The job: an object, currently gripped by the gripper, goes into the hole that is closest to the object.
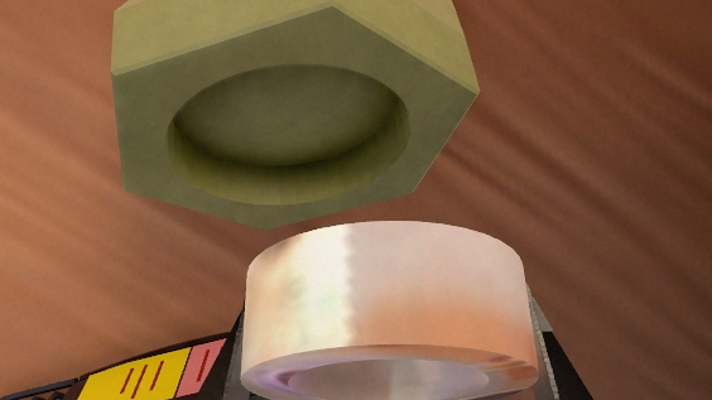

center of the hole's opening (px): [290, 146]
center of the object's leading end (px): [382, 281]
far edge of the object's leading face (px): [382, 322]
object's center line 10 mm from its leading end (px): [384, 334]
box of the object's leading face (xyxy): [247, 220, 522, 322]
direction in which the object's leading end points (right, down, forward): [0.01, -0.89, 0.46]
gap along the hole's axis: 32.3 mm
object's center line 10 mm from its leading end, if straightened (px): [391, 333]
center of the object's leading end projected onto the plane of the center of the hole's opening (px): [358, 135]
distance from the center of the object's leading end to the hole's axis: 14.3 mm
